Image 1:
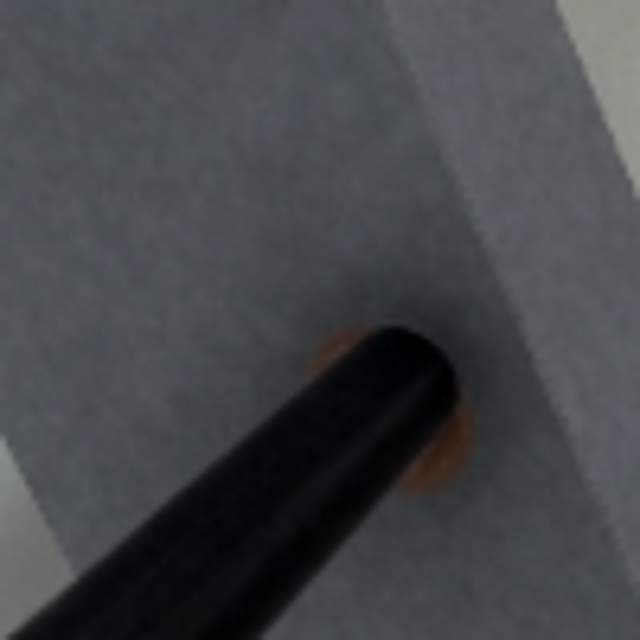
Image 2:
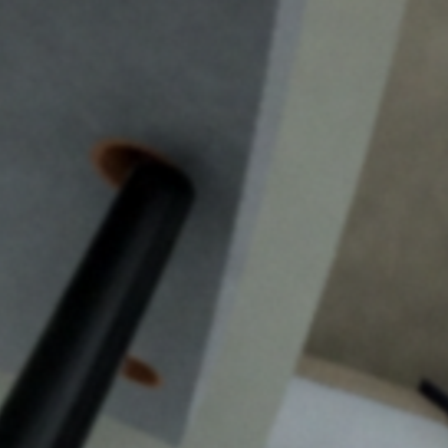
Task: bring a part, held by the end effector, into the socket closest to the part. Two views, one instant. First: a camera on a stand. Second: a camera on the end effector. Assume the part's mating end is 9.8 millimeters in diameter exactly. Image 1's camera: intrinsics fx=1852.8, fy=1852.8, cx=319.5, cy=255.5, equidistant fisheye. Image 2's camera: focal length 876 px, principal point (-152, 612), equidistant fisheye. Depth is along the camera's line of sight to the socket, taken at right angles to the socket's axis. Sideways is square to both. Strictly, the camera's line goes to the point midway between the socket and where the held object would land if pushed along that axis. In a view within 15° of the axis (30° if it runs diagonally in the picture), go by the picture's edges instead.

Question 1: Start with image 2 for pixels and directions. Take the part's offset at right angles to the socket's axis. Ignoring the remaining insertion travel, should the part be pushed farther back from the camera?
Yes.
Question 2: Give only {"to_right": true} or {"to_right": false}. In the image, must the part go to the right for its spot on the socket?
{"to_right": false}
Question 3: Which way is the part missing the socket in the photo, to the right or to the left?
It's missing it to the right.
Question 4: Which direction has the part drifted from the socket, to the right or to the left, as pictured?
It has drifted to the right.
